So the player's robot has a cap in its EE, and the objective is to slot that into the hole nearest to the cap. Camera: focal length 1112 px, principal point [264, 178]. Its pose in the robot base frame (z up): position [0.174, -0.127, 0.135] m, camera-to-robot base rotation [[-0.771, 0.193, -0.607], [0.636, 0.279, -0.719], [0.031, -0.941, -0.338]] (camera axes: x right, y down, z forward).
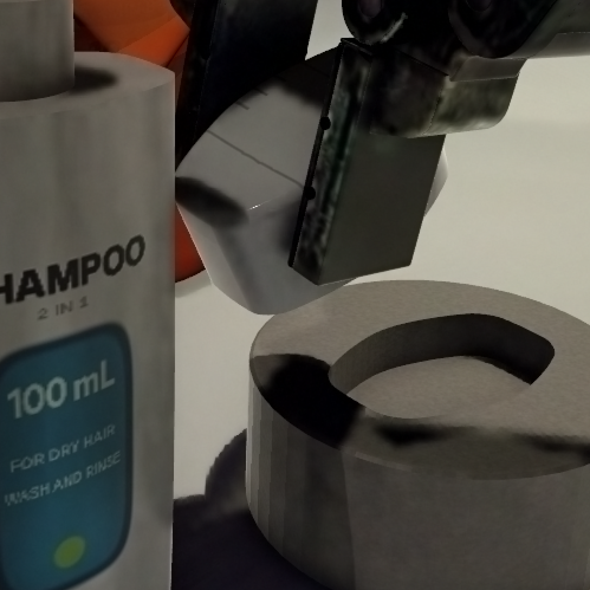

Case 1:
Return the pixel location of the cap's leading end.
[330, 217]
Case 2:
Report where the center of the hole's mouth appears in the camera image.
[444, 361]
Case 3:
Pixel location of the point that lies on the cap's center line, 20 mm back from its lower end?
[302, 132]
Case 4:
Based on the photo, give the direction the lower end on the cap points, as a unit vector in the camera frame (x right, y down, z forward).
[0.27, 0.72, 0.64]
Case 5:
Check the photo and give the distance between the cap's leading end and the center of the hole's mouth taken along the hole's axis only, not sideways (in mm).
34 mm
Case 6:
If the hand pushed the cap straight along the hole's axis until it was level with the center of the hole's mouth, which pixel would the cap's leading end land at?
[320, 388]
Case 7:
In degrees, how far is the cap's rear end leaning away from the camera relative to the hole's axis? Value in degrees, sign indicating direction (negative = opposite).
-24
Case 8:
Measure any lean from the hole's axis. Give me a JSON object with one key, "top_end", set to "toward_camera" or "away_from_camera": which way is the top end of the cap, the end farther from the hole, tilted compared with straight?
{"top_end": "toward_camera"}
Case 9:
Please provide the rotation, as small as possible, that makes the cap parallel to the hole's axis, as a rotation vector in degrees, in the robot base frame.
[6, -27, 0]
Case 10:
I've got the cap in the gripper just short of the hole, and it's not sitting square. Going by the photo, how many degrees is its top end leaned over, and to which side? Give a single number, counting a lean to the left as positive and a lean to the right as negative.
14°
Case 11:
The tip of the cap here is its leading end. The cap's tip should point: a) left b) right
a
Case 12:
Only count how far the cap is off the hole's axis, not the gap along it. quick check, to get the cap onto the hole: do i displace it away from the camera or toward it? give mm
away from the camera, 15 mm
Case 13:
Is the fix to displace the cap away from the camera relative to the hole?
Yes
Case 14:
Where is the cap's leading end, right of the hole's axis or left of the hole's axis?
left
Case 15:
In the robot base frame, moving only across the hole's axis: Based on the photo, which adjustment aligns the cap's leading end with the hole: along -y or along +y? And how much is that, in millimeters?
+y, 7 mm
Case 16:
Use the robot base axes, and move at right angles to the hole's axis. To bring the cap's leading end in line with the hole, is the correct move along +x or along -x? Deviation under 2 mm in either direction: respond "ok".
-x
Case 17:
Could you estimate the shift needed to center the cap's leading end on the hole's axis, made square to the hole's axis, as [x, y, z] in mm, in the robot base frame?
[-26.4, 6.9, 0.0]
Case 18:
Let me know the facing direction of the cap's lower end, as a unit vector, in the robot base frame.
[-0.46, -0.09, -0.88]
